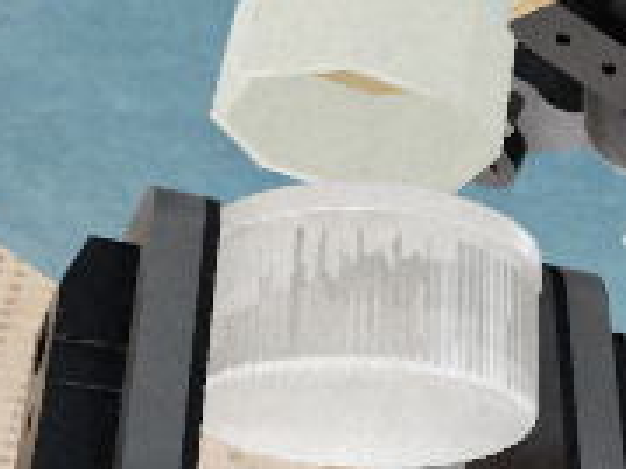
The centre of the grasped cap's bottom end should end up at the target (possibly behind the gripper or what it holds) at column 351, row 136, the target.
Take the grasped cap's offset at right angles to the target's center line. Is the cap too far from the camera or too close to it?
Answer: Too far from the camera, by 4.5 mm.
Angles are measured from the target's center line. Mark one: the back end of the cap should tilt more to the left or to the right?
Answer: left
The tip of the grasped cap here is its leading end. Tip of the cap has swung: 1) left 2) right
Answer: 1
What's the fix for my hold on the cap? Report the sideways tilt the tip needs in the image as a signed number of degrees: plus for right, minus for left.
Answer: 7°
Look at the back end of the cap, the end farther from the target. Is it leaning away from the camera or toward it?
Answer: Toward it
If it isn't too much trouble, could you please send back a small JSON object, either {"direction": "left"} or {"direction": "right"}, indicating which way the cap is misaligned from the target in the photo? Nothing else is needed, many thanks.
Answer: {"direction": "right"}
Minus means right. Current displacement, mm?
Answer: -3.8 mm
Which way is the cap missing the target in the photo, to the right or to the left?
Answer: It's missing it to the right.
